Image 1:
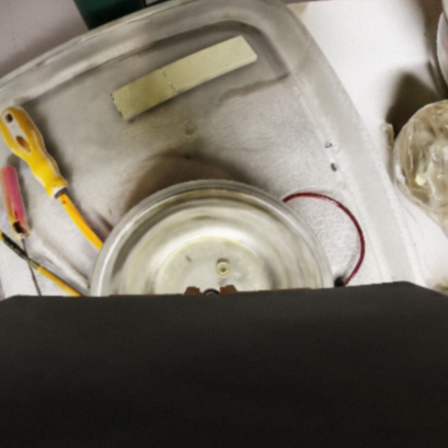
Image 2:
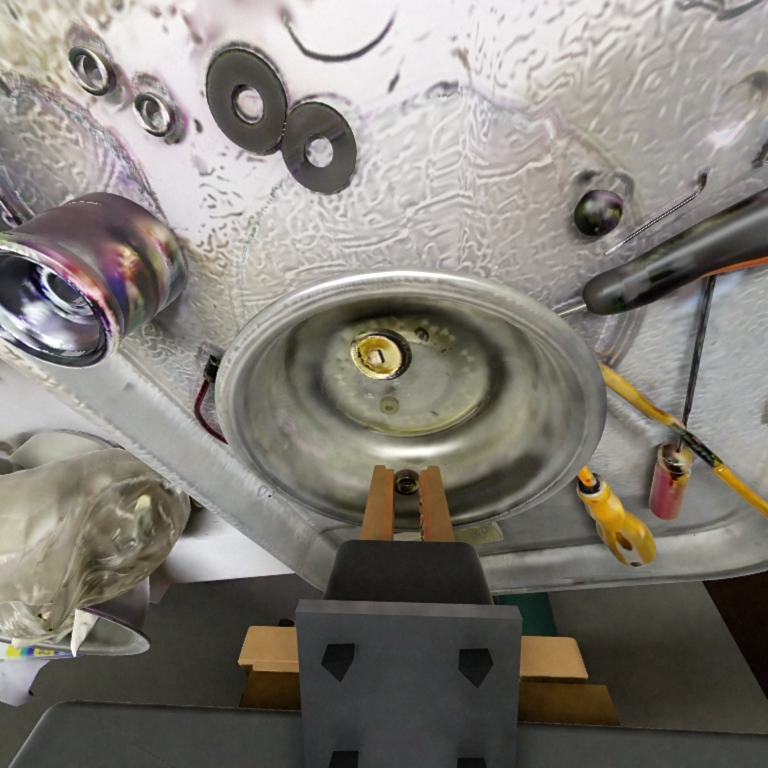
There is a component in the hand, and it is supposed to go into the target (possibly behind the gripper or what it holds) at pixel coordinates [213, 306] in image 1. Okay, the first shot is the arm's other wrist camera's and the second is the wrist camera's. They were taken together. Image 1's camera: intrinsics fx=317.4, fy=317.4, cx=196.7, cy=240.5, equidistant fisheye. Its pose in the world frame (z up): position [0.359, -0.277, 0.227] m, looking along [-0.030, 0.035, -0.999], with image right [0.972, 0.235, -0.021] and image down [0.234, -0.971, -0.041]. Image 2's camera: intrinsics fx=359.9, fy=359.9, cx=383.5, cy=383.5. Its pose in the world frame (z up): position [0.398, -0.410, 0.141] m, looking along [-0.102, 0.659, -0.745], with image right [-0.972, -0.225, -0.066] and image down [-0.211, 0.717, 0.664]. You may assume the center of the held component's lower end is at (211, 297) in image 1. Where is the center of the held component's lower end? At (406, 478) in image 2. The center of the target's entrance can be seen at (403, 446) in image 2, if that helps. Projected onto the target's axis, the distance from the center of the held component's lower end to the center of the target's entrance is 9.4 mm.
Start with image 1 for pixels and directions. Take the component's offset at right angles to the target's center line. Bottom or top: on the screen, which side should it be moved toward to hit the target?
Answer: bottom
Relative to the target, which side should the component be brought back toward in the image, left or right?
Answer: Right
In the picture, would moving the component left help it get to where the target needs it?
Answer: No
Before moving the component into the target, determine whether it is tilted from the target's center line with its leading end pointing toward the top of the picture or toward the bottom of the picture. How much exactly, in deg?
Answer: Up, 8°
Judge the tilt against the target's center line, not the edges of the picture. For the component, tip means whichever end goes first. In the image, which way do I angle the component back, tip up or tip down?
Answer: Tip down
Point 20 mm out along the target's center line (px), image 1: (214, 313)
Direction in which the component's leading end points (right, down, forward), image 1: [0.03, -0.09, 1.00]
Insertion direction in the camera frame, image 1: [0.02, 0.04, 1.00]
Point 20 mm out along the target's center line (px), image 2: (402, 493)
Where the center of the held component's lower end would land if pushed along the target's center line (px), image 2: (407, 457)
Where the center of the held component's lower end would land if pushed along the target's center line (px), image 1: (210, 294)
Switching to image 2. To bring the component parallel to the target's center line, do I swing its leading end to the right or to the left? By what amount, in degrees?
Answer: Right, 1°
